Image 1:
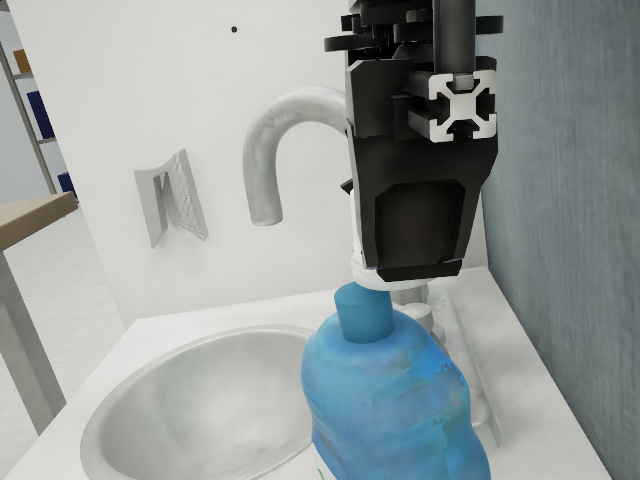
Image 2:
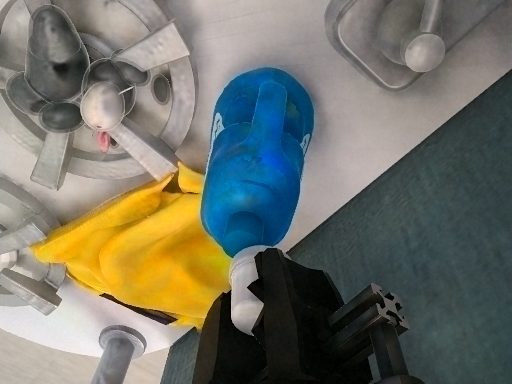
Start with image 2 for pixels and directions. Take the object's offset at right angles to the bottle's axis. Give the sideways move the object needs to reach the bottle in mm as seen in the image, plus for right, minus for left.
-9 mm
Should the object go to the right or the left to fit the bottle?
It should go to the left.
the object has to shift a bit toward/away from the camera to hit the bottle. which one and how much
toward, 7 mm
